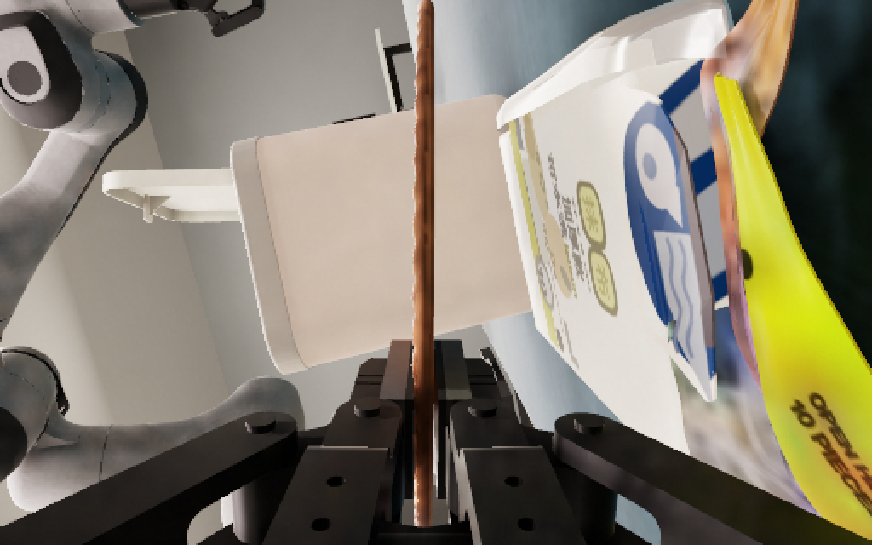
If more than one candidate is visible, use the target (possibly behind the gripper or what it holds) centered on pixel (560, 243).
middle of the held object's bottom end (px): (432, 269)
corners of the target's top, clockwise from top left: (492, 111), (627, 19), (705, 522), (534, 329)
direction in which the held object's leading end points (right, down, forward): [1.00, 0.01, 0.01]
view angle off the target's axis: 77°
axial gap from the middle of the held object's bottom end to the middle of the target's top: 44.2 mm
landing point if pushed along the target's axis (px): (563, 240)

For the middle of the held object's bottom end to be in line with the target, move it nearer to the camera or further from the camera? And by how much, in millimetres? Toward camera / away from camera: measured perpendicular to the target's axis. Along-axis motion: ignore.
Unclear from this view: probably between 2.0 mm nearer and 9.0 mm further. A closer look or another angle would help.

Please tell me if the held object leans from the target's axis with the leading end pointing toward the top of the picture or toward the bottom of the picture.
down

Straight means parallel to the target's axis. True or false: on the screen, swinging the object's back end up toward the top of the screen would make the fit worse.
True

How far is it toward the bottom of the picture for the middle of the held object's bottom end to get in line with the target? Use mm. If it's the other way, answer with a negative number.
0.5

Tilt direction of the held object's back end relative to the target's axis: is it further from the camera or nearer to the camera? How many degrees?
further, 1°
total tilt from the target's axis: 13°
